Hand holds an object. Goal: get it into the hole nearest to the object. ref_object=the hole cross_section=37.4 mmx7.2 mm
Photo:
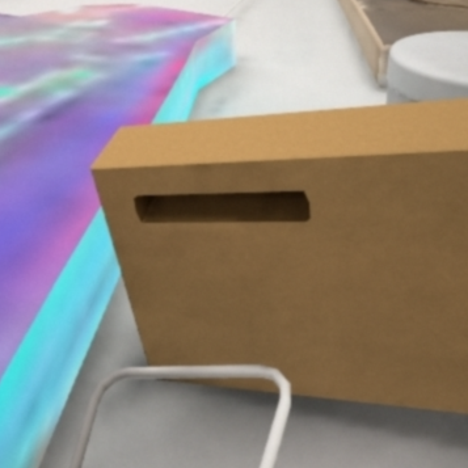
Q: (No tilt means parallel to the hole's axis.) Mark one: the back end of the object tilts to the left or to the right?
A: left

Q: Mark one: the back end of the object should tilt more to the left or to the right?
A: right

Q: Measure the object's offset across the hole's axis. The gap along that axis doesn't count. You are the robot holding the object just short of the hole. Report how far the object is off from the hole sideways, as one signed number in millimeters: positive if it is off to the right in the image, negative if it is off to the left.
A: +3 mm

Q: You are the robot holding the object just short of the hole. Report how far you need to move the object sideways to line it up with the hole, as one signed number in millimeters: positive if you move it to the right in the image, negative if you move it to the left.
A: -3 mm

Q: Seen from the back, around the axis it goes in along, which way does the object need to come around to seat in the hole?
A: Clockwise

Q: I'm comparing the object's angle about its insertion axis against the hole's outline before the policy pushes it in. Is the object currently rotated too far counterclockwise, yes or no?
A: Yes.

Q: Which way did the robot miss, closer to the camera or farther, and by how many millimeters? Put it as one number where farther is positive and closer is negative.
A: +5 mm

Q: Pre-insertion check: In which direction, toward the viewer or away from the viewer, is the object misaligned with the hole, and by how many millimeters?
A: Away from the viewer, 5 mm

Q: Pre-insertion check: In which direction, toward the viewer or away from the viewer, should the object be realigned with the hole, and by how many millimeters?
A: Toward the viewer, 5 mm
